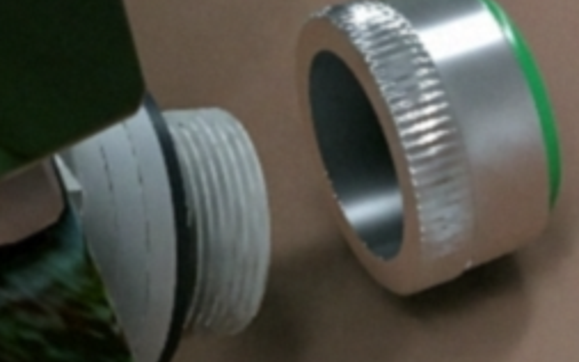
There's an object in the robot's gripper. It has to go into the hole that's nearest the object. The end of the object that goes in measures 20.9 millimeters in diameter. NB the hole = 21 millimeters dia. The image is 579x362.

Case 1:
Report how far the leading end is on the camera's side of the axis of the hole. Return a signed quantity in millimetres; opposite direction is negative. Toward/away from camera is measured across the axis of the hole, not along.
+6.7

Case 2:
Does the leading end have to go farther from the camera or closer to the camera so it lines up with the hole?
farther

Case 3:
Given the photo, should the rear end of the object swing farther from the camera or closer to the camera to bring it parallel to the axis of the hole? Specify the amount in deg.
8° farther

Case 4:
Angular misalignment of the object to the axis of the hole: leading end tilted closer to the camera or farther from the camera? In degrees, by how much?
8° farther

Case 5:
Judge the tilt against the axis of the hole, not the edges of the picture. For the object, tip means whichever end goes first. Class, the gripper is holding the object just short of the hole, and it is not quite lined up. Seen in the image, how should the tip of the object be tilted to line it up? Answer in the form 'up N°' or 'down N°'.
up 13°

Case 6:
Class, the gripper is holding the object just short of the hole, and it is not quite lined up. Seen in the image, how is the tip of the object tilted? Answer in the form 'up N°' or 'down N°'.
down 13°

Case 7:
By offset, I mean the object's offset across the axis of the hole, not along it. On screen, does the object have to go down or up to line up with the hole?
Up

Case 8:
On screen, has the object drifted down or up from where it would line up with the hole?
Down

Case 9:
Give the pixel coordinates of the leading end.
[226, 220]

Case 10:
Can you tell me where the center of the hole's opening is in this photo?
[355, 155]

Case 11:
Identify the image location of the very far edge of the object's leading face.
[184, 231]

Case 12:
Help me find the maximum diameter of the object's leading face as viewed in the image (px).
227

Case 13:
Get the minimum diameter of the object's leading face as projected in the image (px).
87

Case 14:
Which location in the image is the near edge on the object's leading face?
[270, 209]

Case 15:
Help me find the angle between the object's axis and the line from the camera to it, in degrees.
68

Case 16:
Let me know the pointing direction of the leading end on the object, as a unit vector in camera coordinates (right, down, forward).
[0.86, -0.05, 0.51]

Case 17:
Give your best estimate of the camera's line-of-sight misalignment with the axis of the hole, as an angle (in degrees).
72

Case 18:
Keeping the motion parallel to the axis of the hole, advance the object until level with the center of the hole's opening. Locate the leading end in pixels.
[382, 167]
